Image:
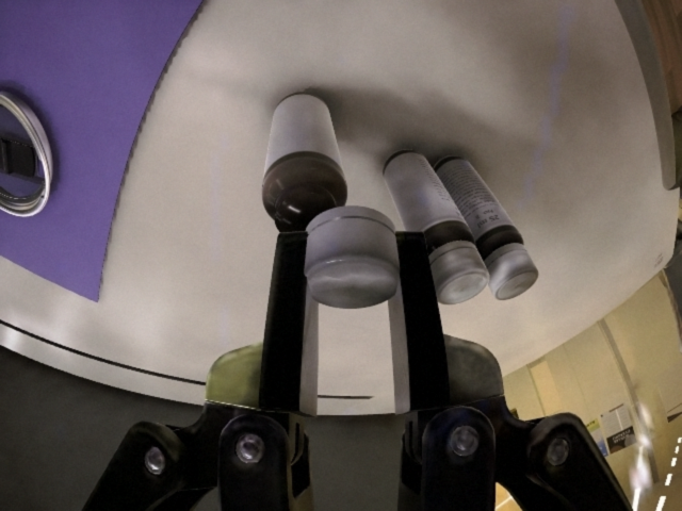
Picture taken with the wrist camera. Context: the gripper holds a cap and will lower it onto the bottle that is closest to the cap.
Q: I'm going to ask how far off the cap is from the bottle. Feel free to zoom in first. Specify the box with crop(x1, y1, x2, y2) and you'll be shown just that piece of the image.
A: crop(240, 60, 500, 320)
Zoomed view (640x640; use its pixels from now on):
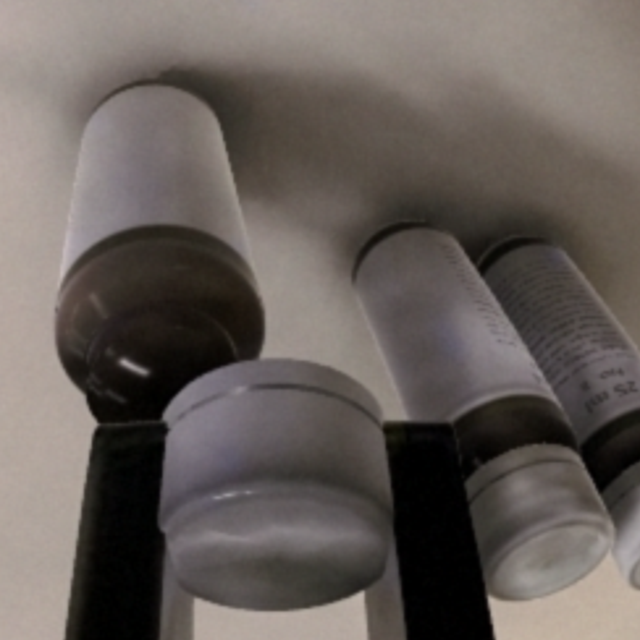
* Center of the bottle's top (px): [163, 394]
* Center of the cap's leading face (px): [273, 437]
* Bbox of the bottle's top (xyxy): [85, 332, 240, 447]
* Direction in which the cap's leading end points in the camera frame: [-0.01, -0.80, 0.60]
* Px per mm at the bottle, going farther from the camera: 7.2
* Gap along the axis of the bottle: 8.6 mm
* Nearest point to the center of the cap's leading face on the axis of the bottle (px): [167, 454]
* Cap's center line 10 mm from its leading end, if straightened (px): [289, 520]
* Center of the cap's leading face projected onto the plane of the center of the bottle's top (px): [261, 377]

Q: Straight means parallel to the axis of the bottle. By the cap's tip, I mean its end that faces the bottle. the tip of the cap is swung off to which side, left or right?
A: right

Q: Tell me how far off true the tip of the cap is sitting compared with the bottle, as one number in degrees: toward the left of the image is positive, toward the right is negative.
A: -7°

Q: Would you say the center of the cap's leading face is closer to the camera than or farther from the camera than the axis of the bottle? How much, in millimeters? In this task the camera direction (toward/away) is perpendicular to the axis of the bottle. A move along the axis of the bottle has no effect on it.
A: 0.5 mm closer

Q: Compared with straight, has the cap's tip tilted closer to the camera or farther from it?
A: Closer to the camera.
